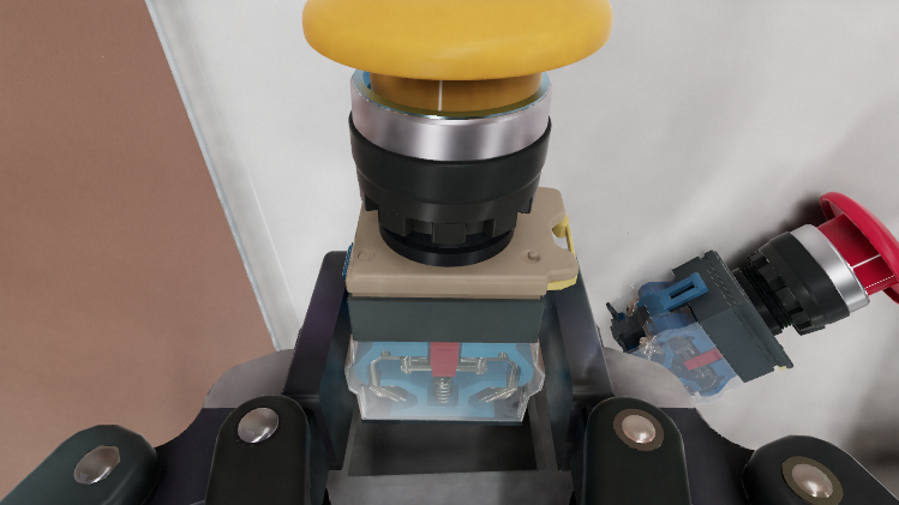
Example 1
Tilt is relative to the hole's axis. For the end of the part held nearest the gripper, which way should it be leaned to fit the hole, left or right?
left

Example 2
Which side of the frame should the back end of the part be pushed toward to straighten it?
Left

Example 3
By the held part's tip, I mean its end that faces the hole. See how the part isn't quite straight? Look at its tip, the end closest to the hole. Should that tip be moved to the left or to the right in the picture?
Right

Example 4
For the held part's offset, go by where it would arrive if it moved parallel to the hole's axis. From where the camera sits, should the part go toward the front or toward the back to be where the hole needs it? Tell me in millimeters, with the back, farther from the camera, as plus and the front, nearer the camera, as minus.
-3 mm

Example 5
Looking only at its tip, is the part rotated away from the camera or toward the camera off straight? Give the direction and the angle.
Away from the camera, 9°

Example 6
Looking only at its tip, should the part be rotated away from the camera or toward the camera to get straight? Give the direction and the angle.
Toward the camera, 9°
